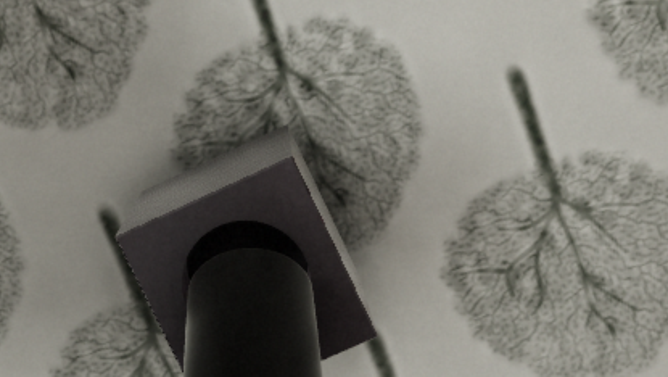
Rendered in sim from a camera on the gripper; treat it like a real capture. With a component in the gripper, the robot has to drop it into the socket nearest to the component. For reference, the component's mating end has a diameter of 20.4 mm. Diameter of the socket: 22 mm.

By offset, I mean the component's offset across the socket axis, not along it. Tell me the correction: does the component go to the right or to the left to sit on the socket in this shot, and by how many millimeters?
To the left, 0.8 millimeters

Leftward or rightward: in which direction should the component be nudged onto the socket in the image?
Leftward

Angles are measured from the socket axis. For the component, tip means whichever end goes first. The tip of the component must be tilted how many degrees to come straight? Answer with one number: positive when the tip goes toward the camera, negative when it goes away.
-23.7°

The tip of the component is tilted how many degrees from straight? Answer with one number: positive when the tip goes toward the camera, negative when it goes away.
+23.7°

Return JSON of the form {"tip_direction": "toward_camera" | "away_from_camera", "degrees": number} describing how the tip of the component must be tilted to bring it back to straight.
{"tip_direction": "away_from_camera", "degrees": 23.7}

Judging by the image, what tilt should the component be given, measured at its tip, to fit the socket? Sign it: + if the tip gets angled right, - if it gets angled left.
3.4°
